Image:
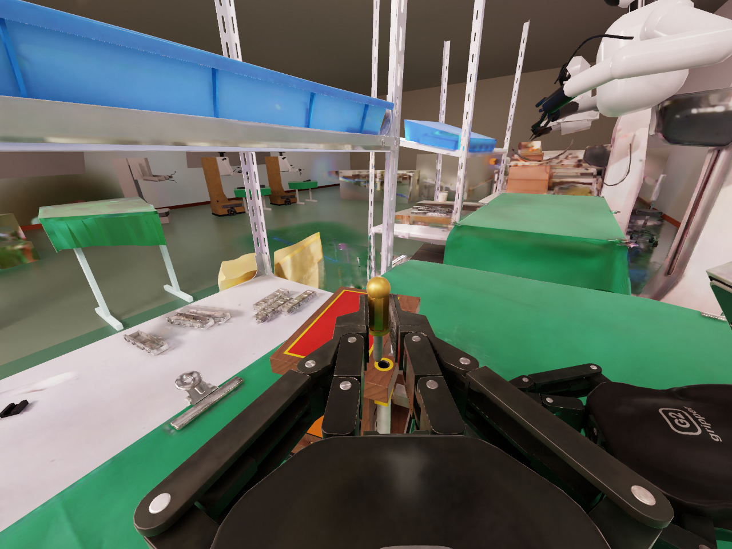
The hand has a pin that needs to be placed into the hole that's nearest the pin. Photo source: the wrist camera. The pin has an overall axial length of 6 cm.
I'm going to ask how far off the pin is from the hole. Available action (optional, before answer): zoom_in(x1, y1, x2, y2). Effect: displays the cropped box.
zoom_in(340, 310, 440, 410)
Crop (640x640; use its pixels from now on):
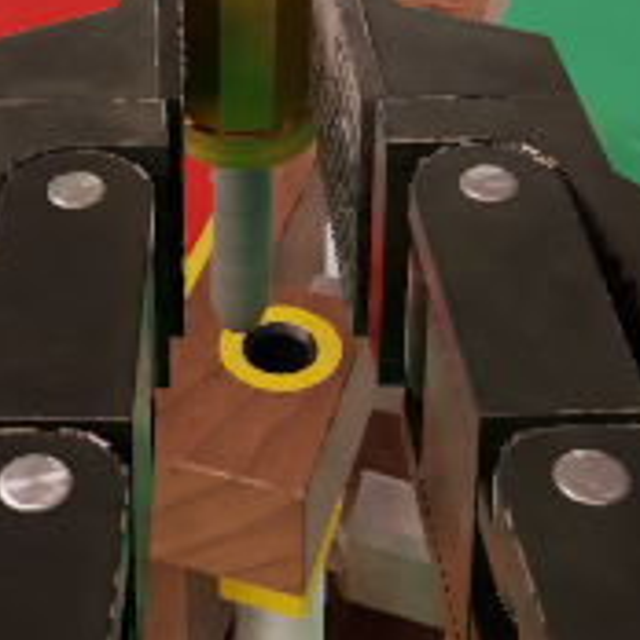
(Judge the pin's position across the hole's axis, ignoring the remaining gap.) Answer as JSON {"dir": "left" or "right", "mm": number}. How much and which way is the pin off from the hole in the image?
{"dir": "left", "mm": 4.1}
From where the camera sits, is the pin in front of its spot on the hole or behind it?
in front
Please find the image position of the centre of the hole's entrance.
[280, 347]
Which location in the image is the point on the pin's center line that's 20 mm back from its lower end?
[242, 161]
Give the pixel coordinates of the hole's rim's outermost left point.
[245, 346]
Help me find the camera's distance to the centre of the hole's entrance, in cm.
19.8 cm
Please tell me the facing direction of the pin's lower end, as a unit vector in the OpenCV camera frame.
[0.01, 0.91, 0.42]
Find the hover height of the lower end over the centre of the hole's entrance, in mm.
8.1
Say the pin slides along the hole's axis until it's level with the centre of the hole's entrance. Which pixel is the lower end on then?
[241, 383]
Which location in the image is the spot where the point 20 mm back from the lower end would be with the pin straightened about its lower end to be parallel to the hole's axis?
[240, 158]
